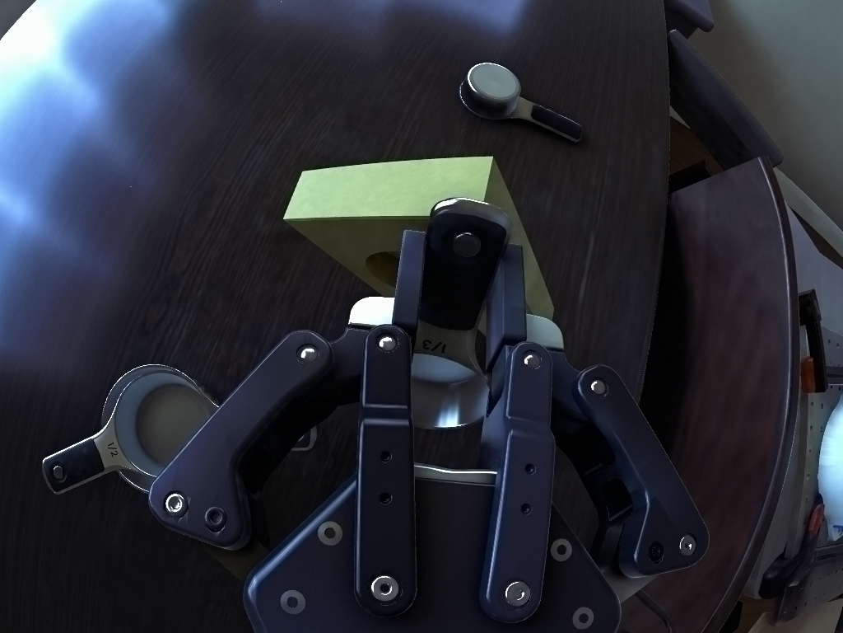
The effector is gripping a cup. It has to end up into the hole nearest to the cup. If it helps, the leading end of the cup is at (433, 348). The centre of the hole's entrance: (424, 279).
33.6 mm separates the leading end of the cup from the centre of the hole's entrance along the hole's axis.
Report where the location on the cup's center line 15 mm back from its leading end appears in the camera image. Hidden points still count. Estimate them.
(428, 373)

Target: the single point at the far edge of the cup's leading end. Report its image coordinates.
(425, 379)

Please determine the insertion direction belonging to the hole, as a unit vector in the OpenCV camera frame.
[0.24, -0.94, 0.24]

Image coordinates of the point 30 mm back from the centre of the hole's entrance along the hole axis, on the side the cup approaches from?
(410, 335)

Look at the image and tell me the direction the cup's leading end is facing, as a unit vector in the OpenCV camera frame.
[0.17, -0.73, 0.67]

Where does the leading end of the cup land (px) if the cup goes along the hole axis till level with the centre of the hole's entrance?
(449, 285)

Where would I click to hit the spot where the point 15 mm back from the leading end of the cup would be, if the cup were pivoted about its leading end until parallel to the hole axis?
(426, 378)

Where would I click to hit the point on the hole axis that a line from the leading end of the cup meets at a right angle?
(408, 342)

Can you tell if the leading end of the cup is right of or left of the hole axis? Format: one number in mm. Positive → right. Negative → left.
12.6

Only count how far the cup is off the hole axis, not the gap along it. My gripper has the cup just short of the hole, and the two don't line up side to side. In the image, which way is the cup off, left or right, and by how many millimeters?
Right, 12.6 mm

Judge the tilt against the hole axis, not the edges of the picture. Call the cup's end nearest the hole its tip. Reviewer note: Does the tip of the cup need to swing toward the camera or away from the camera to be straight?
The tip needs to swing 28° toward the camera.

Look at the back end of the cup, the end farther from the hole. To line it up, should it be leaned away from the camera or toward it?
Away

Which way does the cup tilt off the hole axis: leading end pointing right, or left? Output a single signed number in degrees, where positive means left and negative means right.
1
